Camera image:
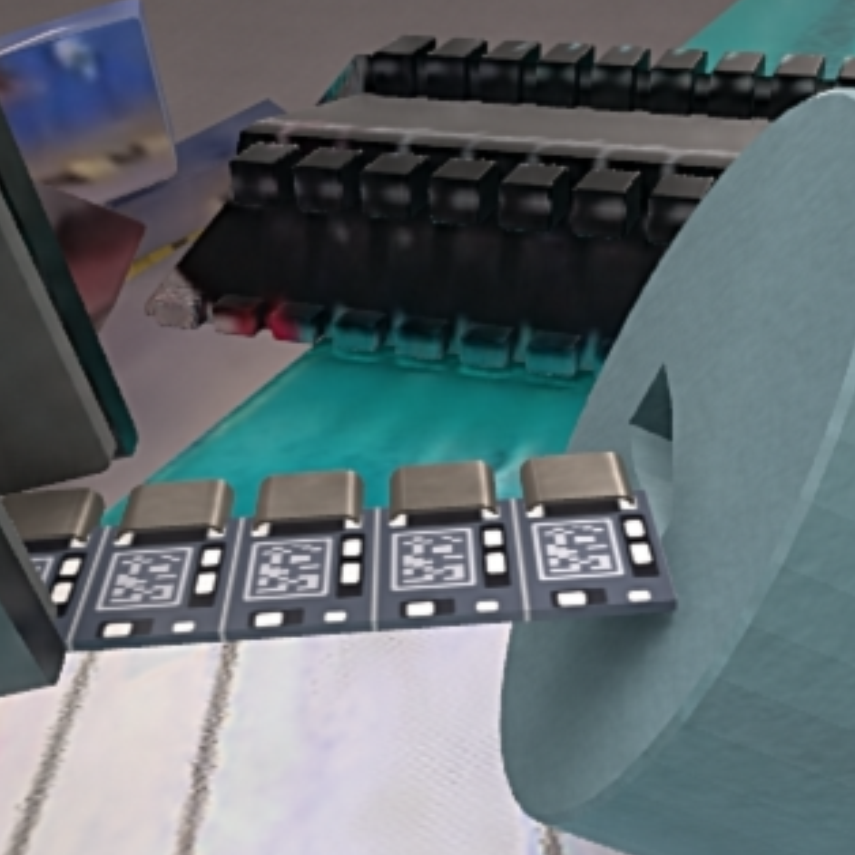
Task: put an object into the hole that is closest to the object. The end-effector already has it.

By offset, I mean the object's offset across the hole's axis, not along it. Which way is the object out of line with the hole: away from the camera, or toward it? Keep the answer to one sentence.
It is out of line toward the camera.

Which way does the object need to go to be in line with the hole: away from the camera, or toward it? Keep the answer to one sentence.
It needs to go away from the camera.

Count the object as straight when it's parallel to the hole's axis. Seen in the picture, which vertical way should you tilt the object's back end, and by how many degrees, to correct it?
Up, 27°

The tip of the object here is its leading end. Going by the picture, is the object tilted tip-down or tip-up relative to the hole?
tip-up

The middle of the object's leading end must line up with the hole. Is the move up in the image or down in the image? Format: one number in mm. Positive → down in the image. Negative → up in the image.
-5.6

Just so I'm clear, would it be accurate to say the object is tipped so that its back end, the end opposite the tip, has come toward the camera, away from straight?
No

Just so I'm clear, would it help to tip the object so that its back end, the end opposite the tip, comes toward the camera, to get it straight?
Yes
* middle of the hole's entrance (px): (655, 454)
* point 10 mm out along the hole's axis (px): (550, 409)
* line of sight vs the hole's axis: 73 degrees
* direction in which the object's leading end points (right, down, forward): [1.00, -0.08, 0.01]
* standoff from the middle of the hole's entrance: 1.1 mm
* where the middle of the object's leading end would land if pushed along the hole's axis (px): (668, 535)
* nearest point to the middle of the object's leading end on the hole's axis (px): (644, 449)
